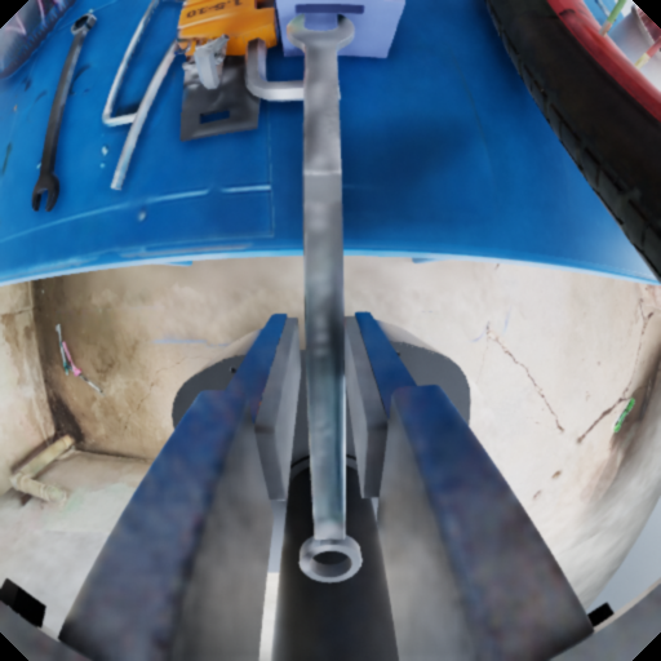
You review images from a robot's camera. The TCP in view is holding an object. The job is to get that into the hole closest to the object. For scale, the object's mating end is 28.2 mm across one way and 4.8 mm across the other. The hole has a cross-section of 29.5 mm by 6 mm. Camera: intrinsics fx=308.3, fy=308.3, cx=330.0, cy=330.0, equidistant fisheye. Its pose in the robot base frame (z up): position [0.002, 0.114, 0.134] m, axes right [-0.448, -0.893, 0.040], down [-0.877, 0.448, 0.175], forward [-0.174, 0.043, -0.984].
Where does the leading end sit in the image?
(320, 16)
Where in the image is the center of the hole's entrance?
(329, 8)
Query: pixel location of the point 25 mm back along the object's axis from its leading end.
(320, 47)
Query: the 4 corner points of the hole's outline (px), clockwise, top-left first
(294, 4), (365, 5), (363, 14), (295, 13)
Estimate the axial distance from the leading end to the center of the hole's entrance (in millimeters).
0.3 mm
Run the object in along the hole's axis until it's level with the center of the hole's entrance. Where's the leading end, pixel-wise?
(320, 15)
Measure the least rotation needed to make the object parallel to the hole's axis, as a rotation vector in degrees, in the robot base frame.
[-3, -7, 0]
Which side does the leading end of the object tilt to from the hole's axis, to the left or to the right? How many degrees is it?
0 degrees
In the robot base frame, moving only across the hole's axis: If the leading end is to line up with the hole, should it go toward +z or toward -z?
+z
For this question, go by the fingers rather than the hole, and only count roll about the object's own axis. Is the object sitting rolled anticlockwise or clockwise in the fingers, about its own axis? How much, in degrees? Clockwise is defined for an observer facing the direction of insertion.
Clockwise, 1 degree
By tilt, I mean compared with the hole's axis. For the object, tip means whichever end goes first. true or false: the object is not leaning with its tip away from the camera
false
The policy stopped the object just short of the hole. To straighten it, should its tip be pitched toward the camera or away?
Its tip should be pitched toward the camera.
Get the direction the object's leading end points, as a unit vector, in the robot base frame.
[0.89, -0.43, -0.13]
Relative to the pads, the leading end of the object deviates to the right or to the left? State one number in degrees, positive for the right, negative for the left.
0
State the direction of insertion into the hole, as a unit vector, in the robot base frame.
[0.90, -0.43, 0.00]
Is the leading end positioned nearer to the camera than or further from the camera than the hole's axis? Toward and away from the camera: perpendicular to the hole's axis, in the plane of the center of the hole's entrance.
Further
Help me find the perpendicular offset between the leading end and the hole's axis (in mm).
6.4 mm
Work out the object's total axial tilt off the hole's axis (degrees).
7 degrees
